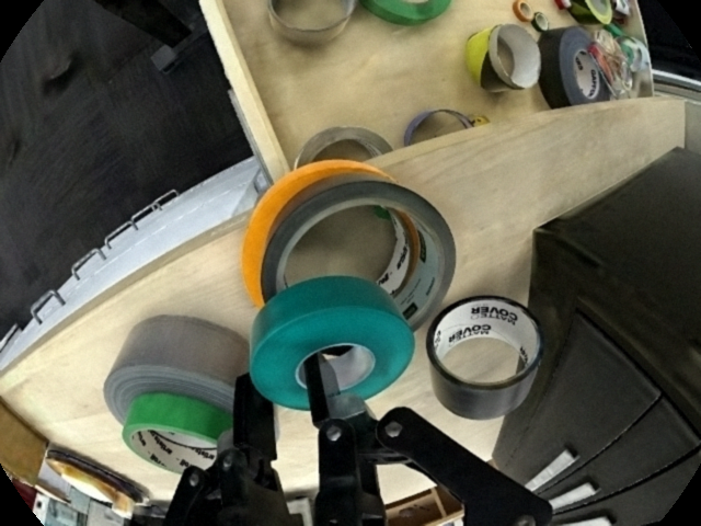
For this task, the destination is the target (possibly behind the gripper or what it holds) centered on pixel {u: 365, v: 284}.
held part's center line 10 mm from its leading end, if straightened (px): (330, 352)
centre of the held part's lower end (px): (327, 338)
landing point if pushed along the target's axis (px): (325, 328)
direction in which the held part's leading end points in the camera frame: [-0.25, -0.52, 0.82]
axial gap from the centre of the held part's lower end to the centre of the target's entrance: 7.0 mm
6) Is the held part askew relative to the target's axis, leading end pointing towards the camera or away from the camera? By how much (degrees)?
4° towards
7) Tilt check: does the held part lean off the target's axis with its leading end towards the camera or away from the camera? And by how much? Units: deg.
4° towards
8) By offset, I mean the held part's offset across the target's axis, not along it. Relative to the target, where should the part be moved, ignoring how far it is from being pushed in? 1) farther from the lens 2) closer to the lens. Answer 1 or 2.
2
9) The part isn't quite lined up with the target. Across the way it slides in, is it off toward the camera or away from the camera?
away
